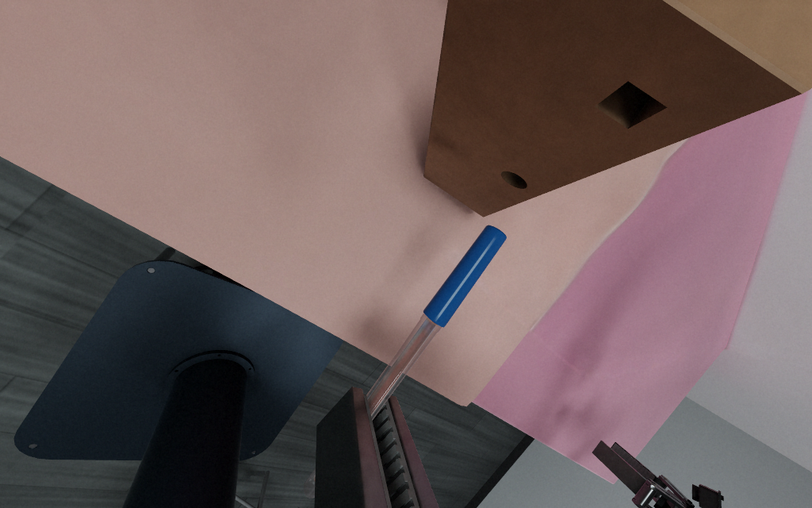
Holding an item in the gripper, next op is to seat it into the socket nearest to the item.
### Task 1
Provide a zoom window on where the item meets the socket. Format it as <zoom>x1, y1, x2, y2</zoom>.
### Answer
<zoom>440, 130, 640, 330</zoom>
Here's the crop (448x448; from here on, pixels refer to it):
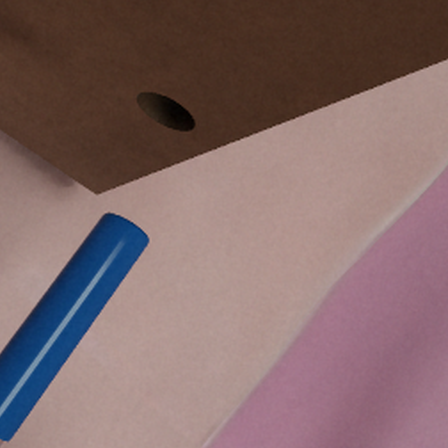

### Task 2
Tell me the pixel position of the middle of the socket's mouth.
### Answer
[165, 111]

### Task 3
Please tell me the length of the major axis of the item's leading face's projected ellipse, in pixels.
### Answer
55 px

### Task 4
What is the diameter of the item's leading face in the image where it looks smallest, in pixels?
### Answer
12 px

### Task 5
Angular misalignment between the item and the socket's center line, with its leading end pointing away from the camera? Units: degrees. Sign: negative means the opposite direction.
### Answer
1

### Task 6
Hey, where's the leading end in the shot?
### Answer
[128, 225]

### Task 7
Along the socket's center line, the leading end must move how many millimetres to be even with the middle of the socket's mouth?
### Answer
22.2 mm

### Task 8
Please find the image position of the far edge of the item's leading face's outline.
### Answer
[124, 229]

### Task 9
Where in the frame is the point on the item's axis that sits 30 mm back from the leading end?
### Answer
[22, 371]

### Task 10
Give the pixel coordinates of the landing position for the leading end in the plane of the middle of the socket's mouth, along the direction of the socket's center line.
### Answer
[206, 112]

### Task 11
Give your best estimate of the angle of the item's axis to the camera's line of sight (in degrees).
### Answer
77°

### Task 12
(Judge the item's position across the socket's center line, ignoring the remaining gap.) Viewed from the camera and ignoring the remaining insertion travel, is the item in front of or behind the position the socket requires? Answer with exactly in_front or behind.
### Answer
in_front

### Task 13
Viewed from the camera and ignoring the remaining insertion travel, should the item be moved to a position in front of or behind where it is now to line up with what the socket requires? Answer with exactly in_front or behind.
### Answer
behind

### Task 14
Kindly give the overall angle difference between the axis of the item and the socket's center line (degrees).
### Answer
1°
